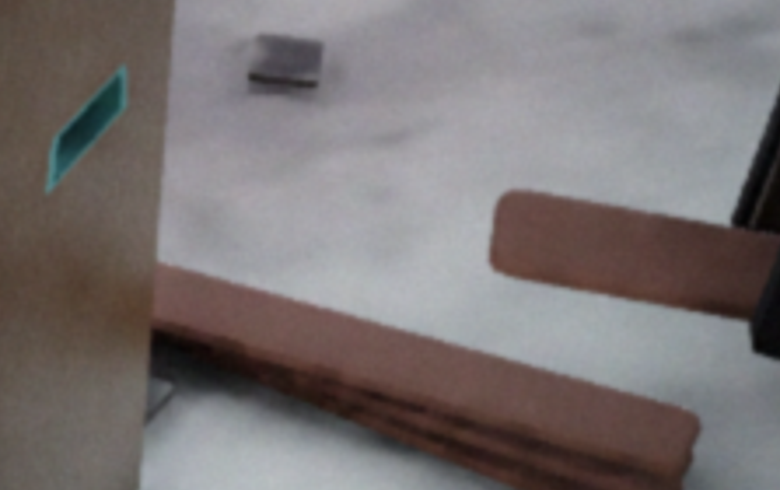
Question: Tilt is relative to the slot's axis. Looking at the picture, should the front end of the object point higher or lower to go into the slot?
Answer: higher
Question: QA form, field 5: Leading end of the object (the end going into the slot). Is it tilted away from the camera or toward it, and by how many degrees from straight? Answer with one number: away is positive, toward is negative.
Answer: -9°
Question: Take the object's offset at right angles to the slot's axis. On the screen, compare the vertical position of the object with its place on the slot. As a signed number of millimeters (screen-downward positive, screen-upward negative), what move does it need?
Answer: -1 mm
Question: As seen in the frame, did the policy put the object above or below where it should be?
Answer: Below
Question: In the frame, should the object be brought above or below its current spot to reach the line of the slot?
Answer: Above
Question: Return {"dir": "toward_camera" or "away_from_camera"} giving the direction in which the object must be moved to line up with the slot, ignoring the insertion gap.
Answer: {"dir": "toward_camera"}
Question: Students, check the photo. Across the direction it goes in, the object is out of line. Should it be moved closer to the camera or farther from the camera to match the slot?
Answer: Closer
